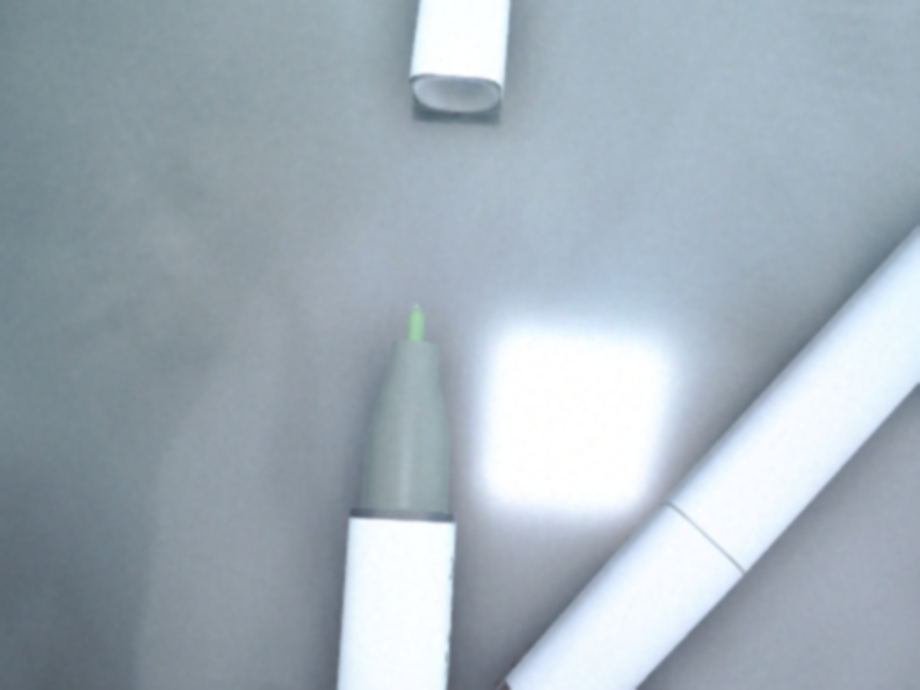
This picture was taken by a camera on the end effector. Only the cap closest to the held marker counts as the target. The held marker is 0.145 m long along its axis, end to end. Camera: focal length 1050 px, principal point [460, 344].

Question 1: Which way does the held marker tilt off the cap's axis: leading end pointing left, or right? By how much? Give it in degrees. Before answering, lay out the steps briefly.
Leading end at [417, 303]
30 mm back along its center line: [404, 514]
If it were straight, that would be at [394, 513]
The difference has a component of 9.2 px right
At about 7.2 px/mm, that's 9.2 / 7.2 = 1.3 mm
Its back end leans asin(1.3 / 30) = 2° that way, so its leading end points left
So: Left, 2°

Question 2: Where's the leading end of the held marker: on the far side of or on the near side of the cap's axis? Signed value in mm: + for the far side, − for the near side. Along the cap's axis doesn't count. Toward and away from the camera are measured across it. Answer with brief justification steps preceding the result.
Leading end at [417, 303], cap at [456, 95]
Gap along the axis ≈ 34.7 mm
Pushed straight in, it lands at [440, 77]
Its miss has a component of 16.9 px to the near side
Scale that way ≈ 2.7 px/mm
Offset = 16.9 / 2.7 = 6.3 mm
So: -6.3

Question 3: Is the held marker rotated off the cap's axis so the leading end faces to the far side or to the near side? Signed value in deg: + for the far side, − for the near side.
0

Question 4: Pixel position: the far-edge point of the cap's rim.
[454, 111]

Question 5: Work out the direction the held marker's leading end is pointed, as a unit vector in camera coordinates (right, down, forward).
[0.05, -0.98, 0.17]
